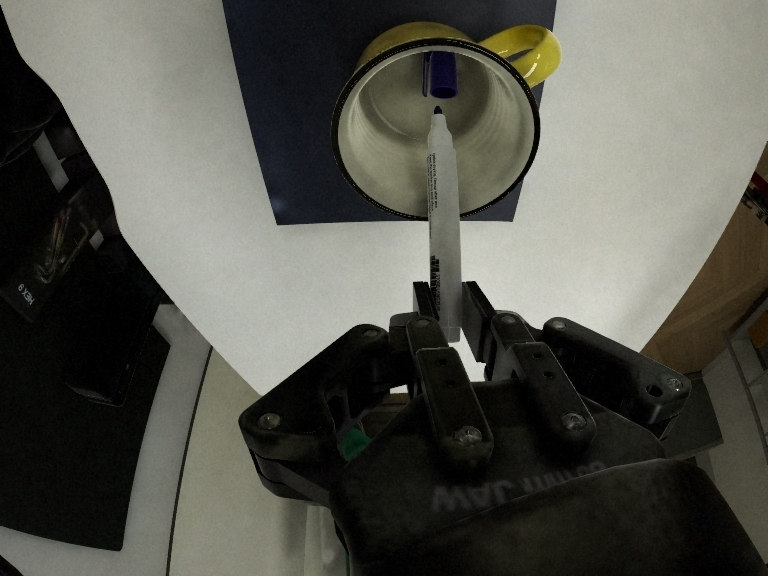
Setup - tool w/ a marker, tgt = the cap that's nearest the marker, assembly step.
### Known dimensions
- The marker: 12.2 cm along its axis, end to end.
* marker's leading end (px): (437, 105)
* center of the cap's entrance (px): (443, 92)
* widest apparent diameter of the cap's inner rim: 24 px
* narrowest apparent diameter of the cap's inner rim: 11 px
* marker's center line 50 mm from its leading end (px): (442, 191)
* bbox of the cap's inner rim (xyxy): [431, 87, 455, 98]
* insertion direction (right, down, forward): [0.03, -1.00, -0.04]
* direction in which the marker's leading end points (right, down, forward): [0.00, -1.00, 0.09]
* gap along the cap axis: 10 mm
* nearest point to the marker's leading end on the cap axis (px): (444, 108)
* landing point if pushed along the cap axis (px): (437, 90)
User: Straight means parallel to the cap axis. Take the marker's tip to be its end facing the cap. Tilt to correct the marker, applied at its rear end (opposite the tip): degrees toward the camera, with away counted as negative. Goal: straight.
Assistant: -7°
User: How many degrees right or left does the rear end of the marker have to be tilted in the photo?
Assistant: 3° left.
